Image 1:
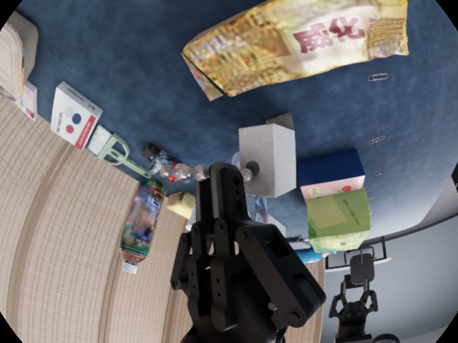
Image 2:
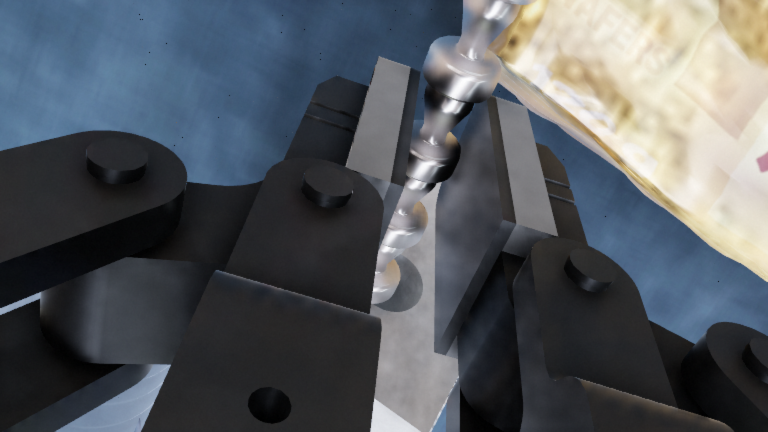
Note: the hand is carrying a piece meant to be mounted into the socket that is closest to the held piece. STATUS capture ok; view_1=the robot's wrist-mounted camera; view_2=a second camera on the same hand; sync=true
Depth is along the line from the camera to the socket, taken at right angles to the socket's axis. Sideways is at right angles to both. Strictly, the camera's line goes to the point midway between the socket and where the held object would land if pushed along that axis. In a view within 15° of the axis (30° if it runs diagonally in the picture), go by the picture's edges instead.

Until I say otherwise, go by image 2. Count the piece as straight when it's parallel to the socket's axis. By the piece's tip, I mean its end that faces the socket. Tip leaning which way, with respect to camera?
Toward the camera.
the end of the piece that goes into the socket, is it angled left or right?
right
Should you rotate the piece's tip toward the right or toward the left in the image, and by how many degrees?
Toward the left, 6°
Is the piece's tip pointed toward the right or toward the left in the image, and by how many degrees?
Toward the right, 6°
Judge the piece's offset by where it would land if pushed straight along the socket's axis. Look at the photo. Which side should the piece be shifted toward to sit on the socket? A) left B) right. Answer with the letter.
B
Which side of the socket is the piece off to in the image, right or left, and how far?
Left, 3 mm
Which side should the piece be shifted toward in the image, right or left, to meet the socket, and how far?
Right, 3 mm
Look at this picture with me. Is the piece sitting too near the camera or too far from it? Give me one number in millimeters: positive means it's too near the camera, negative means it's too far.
+6 mm
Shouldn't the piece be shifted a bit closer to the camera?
No
